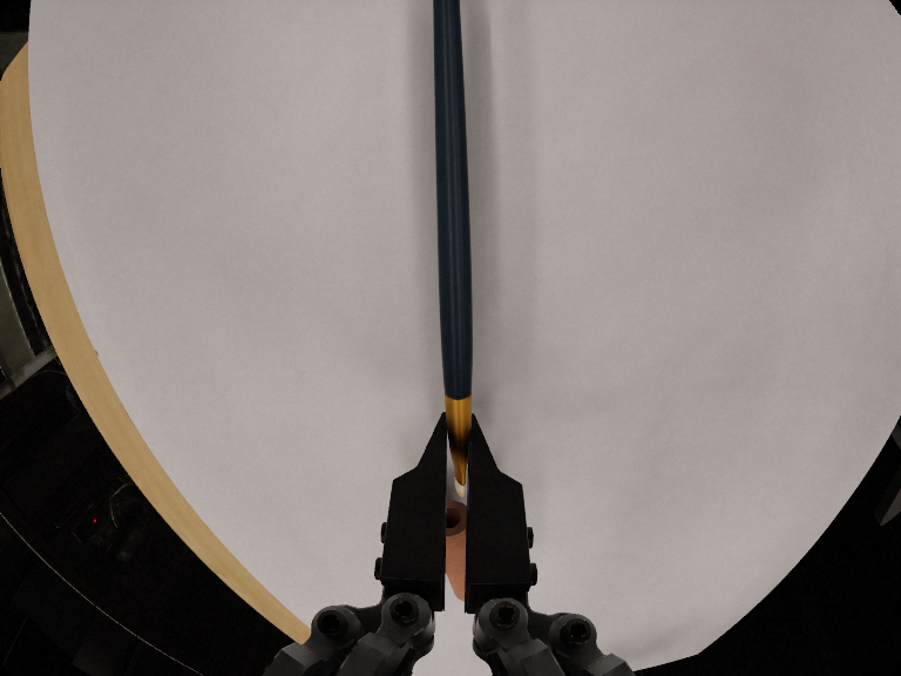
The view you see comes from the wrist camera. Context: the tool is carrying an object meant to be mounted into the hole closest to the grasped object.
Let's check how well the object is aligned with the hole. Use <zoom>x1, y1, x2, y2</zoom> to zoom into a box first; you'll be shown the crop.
<zoom>400, 440, 530, 570</zoom>
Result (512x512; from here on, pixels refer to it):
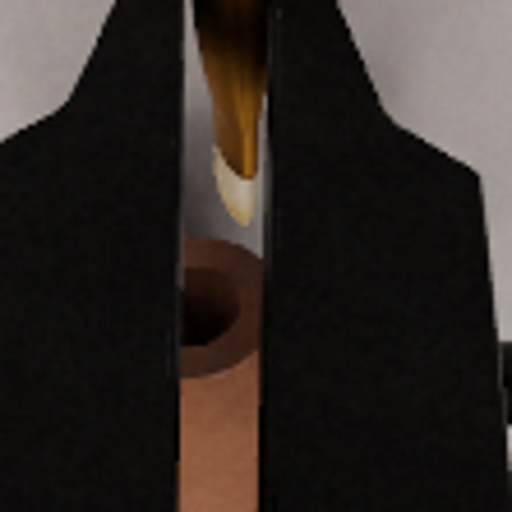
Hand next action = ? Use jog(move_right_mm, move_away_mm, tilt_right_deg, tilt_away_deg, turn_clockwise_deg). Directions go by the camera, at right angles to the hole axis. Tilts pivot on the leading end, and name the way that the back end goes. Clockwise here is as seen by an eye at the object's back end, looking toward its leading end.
jog(-5.8, -6.6, -8, 1, 0)
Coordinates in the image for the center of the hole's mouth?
(191, 306)
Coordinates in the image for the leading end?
(237, 215)
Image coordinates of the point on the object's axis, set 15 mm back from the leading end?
(234, 100)
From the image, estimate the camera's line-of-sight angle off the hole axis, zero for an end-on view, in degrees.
36.2
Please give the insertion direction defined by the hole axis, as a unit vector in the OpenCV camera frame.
[0.16, 0.87, 0.46]
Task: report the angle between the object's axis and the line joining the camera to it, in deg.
38.9
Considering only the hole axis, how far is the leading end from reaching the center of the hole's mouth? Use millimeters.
2 mm
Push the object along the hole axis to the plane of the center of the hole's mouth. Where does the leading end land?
(241, 232)
